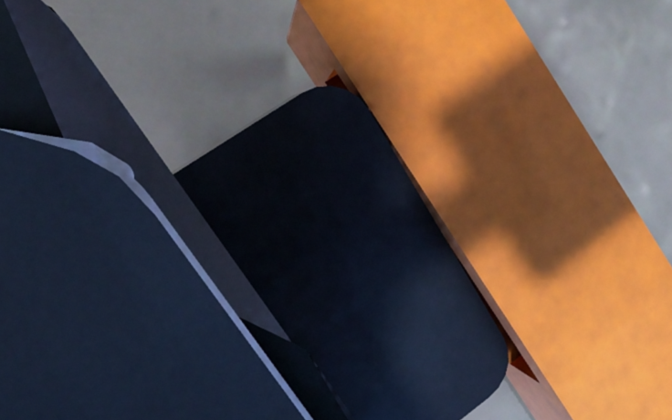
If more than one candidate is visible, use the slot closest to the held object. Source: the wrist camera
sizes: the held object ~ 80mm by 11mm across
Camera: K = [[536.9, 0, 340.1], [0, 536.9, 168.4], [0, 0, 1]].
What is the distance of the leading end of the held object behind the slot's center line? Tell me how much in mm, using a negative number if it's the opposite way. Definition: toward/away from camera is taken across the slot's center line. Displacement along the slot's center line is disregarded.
-3.7
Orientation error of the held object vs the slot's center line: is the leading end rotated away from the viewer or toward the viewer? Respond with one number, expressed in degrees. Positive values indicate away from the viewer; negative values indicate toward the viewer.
-1
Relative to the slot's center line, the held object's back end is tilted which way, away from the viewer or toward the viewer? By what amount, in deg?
1 degree away
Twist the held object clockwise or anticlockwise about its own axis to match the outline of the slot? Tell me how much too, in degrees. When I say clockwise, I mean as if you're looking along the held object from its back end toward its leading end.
9 degrees anticlockwise
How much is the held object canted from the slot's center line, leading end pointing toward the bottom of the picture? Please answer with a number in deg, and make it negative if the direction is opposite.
1
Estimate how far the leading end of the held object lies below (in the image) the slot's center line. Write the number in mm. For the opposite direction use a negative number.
-0.5
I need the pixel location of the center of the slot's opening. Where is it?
(428, 227)
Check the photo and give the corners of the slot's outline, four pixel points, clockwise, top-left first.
(334, 69), (540, 383), (510, 364), (324, 82)
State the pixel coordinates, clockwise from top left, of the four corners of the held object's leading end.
(342, 90), (356, 87), (513, 354), (488, 335)
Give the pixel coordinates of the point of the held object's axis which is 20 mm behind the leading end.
(356, 276)
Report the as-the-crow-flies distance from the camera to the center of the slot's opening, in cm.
12.6 cm
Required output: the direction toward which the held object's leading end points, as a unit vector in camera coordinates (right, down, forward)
[0.82, -0.55, 0.16]
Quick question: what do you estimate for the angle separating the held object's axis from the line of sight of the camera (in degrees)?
77
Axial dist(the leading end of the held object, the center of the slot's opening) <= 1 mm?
Yes
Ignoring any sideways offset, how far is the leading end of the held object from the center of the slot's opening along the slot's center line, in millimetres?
0.4 mm
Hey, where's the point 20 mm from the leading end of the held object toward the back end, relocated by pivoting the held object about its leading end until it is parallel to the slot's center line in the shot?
(357, 277)
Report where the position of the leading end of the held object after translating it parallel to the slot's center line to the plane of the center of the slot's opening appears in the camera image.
(430, 223)
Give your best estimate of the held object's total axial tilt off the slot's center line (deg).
1
